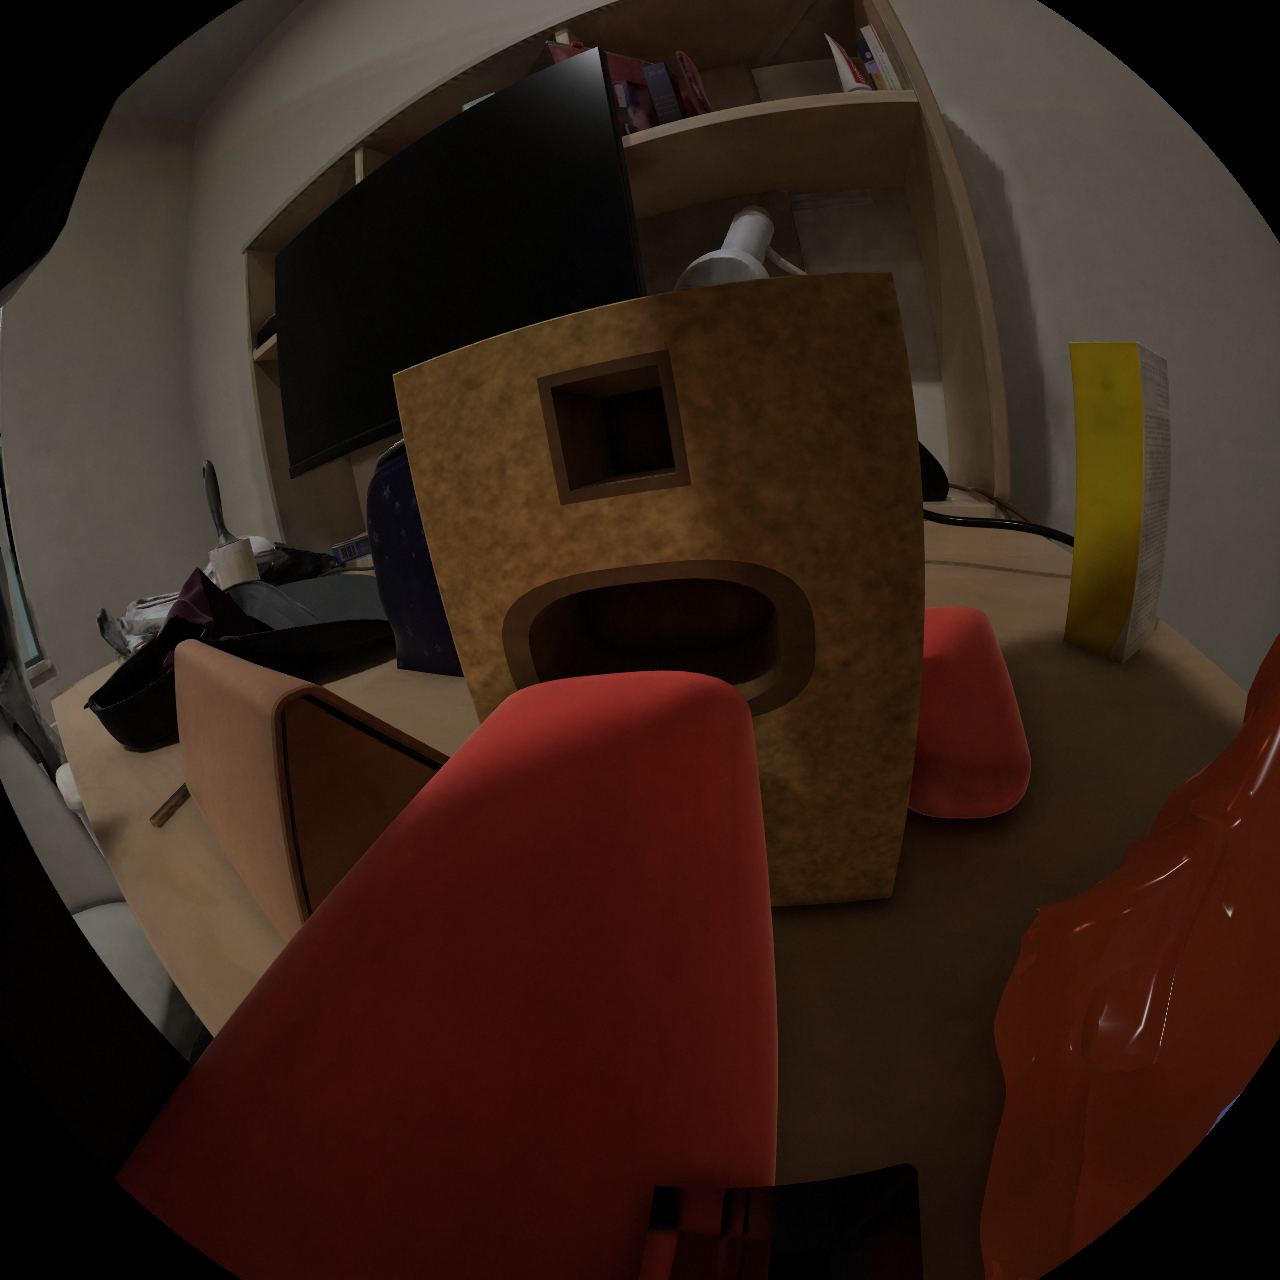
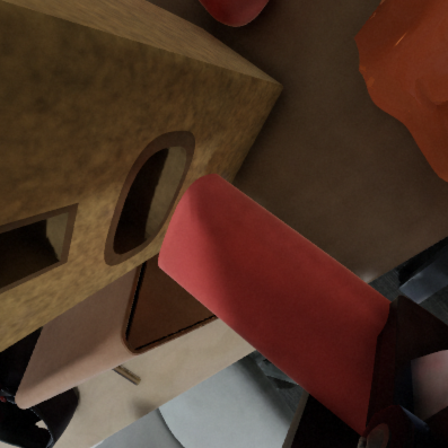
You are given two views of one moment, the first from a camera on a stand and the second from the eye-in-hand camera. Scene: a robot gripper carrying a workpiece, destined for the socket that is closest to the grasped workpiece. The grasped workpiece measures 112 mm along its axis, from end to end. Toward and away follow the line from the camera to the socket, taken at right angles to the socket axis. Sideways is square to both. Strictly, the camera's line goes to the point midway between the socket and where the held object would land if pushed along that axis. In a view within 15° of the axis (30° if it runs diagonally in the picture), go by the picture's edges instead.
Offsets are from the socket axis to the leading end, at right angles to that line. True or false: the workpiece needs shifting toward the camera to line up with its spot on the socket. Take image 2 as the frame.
True
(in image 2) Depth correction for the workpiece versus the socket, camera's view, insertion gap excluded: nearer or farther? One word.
nearer
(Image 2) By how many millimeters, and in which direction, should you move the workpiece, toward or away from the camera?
11.1 mm toward the camera
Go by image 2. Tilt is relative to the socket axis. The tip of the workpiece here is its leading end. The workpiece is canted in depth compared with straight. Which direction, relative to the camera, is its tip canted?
Away from the camera
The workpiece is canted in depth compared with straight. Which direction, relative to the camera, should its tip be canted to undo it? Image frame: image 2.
Toward the camera
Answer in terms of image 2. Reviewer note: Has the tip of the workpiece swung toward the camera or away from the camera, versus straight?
The tip has swung 5.9° away from the camera.
